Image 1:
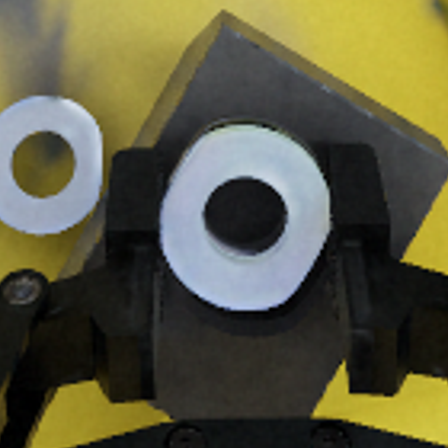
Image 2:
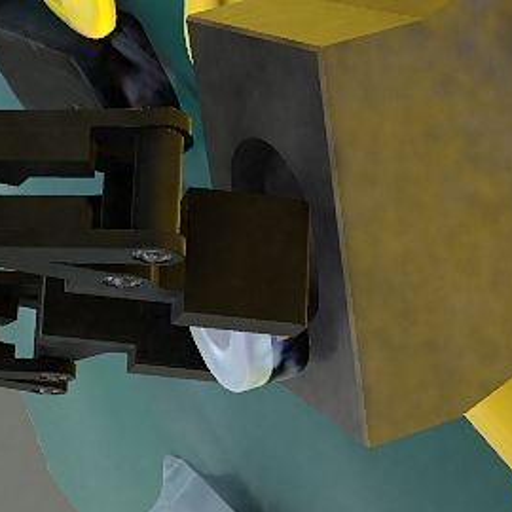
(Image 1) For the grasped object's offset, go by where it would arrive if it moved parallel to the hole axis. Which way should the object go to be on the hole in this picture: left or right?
right
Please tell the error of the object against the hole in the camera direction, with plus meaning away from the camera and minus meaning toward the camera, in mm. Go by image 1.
-9 mm
